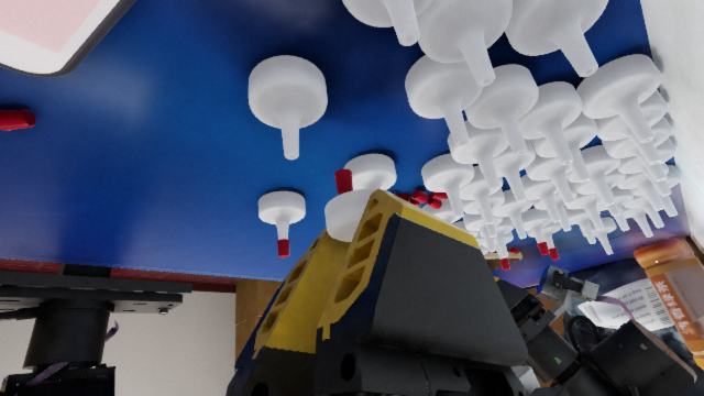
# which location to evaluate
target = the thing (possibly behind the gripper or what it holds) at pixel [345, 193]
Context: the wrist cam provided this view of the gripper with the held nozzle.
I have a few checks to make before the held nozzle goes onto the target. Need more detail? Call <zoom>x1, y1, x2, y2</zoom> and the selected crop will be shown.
<zoom>300, 150, 420, 270</zoom>
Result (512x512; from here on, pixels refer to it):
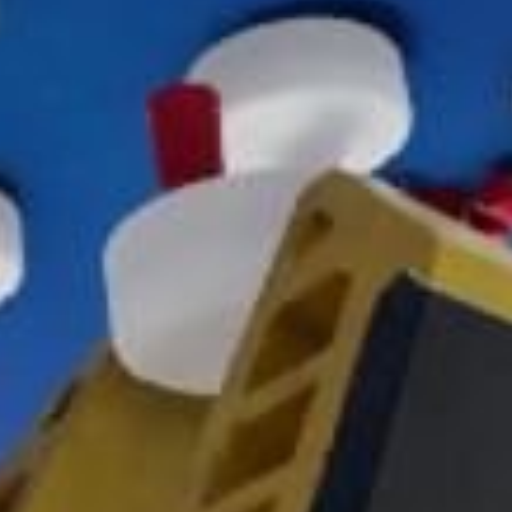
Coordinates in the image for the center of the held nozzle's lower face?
(259, 240)
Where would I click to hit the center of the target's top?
(193, 187)
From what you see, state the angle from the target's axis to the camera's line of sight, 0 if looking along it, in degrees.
63 deg
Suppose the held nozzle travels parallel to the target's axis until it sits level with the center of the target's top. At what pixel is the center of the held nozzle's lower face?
(250, 179)
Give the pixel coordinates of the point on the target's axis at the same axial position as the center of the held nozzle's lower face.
(201, 249)
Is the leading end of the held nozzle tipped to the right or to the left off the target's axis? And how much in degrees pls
0 deg
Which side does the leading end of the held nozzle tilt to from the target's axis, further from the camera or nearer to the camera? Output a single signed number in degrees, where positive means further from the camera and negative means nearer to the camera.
0
